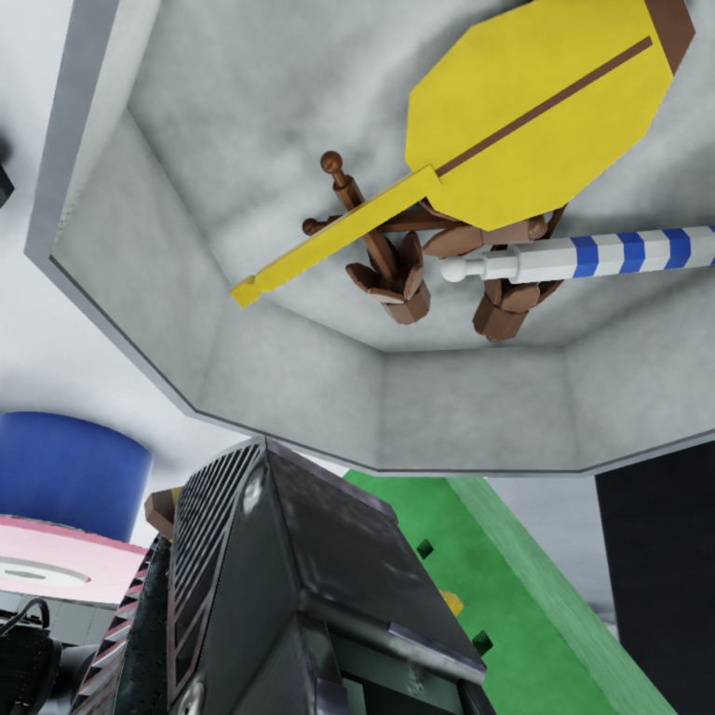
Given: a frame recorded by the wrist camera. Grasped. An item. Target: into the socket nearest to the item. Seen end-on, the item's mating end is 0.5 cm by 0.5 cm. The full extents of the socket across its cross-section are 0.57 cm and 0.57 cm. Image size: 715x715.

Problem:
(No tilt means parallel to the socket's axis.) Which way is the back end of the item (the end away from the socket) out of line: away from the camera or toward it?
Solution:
Away from the camera
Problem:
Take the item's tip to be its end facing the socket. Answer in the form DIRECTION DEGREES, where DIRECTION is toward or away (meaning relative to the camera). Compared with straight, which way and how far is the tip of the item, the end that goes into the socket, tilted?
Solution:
toward 7
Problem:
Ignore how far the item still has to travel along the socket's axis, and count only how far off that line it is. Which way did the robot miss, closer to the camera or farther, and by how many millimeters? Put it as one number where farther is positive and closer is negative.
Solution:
+1.7 mm
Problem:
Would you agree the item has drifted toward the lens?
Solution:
No
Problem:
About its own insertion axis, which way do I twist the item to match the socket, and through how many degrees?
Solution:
Clockwise, through 8 degrees.
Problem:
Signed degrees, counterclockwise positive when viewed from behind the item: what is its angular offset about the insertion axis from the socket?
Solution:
+8
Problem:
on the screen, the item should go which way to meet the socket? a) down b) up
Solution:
a
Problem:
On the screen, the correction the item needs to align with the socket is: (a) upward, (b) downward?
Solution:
(b) downward
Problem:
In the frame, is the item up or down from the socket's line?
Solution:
It's up from the line in the frame.
